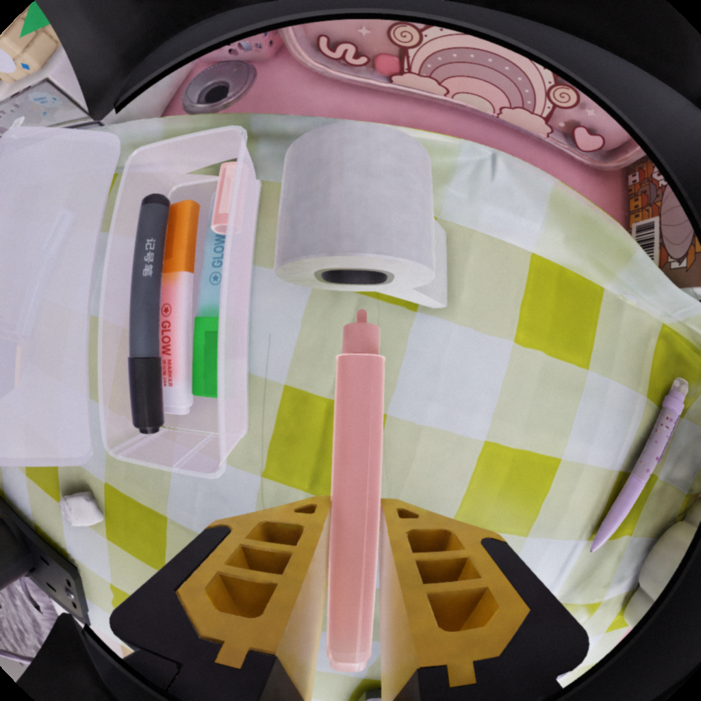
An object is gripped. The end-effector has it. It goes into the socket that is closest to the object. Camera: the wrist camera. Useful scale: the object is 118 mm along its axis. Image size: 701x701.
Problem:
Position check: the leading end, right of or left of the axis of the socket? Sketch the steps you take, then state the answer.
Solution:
Leading end at (362, 309), socket at (354, 277)
Gap along the axis ≈ 9.0 mm
Pushed straight in, it lands at (362, 280)
Its miss has a component of 8.5 px right
Scale that way ≈ 3.26 px/mm
Offset = 8.5 / 3.26 = 2.6 mm
Answer: right
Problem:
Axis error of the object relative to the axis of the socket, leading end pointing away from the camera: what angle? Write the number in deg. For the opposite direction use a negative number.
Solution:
15
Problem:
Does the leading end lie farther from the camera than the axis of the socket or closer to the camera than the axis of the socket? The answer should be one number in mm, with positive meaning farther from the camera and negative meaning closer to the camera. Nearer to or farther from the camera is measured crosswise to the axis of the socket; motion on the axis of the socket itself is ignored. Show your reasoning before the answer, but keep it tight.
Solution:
Leading end at (362, 309), socket at (354, 277)
Gap along the axis ≈ 9.0 mm
Pushed straight in, it lands at (362, 280)
Its miss has a component of 2.8 px farther from the camera
Scale that way ≈ 0.68 px/mm
Offset = 2.8 / 0.68 = 4.1 mm
Answer: 4.1
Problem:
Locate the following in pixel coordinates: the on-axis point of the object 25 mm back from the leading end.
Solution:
(359, 389)
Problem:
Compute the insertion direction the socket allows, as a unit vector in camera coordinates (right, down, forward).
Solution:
[0.03, -1.00, -0.01]
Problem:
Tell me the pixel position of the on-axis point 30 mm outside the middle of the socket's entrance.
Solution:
(351, 377)
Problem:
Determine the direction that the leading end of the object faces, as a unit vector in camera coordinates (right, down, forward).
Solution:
[0.04, -0.97, 0.25]
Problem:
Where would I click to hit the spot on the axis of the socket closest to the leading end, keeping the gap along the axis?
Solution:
(353, 307)
